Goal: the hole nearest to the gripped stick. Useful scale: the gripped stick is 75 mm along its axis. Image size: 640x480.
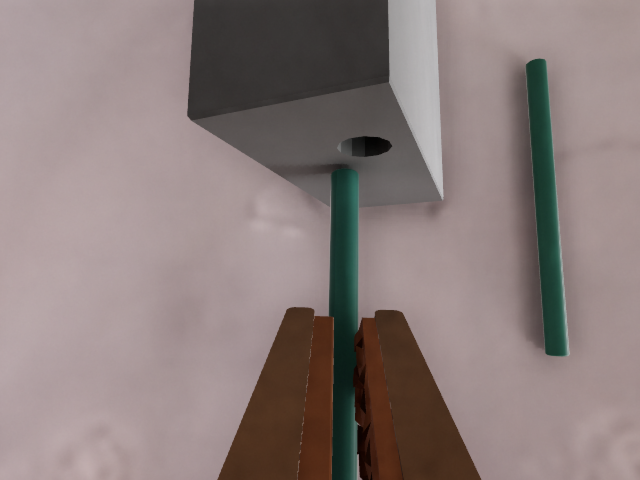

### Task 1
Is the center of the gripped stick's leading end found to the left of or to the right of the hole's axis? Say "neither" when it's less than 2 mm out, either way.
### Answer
left

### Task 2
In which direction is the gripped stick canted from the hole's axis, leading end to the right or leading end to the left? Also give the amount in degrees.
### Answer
1 degree right

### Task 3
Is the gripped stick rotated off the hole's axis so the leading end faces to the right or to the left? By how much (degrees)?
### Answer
1 degree right

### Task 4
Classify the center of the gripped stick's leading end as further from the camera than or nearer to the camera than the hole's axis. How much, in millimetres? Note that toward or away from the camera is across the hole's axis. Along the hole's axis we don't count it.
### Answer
9.4 mm further

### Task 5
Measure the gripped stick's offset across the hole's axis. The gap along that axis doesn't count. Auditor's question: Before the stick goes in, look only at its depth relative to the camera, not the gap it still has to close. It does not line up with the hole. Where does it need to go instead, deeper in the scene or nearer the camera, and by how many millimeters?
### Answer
Nearer the camera, 9.4 mm

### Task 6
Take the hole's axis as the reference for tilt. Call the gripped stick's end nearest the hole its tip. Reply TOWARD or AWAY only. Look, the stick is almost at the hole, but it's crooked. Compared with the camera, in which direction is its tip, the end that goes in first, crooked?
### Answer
AWAY

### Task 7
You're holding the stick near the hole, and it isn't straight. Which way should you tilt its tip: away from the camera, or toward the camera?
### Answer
toward
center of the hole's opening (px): (364, 147)
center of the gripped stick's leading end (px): (344, 172)
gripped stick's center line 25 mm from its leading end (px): (343, 313)
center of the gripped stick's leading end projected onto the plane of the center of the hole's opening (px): (344, 167)
